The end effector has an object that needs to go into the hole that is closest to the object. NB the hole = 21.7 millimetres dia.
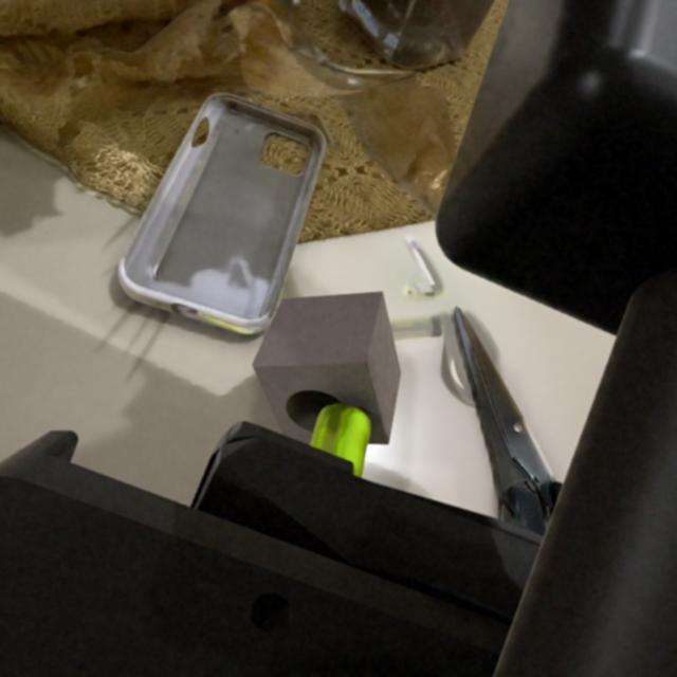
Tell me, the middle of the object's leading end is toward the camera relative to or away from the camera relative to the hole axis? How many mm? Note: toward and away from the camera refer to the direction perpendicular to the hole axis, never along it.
toward, 4 mm
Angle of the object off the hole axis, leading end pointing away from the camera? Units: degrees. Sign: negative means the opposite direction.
1
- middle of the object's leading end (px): (345, 419)
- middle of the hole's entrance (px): (317, 412)
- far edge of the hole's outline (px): (312, 432)
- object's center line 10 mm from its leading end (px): (339, 444)
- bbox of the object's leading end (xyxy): [319, 401, 371, 436]
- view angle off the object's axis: 50°
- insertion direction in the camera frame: [0.20, -0.65, 0.73]
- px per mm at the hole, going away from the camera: 1.9
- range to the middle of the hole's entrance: 18.7 cm
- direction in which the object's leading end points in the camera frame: [0.19, -0.65, 0.74]
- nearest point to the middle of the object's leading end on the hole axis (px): (314, 420)
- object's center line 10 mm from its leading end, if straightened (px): (339, 444)
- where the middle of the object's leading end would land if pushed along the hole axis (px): (347, 412)
